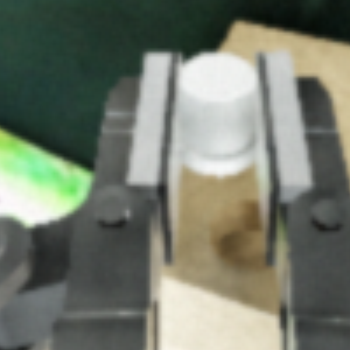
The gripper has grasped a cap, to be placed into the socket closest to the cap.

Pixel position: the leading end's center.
(216, 144)
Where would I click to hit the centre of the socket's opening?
(252, 233)
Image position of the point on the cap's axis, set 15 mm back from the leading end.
(217, 90)
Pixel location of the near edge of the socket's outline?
(251, 271)
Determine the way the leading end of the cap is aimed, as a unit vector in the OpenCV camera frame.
[0.05, 0.79, 0.62]
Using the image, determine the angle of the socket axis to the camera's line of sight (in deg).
37 deg
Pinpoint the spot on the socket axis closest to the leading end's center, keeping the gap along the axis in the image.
(257, 154)
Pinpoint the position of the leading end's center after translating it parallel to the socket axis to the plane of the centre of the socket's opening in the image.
(215, 223)
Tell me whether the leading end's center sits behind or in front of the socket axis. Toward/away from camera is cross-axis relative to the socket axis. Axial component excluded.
behind
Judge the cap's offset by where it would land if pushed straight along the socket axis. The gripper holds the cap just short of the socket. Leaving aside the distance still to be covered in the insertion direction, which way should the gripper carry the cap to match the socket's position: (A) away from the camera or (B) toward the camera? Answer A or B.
B
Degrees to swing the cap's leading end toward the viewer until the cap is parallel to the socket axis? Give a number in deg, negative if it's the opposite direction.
-1
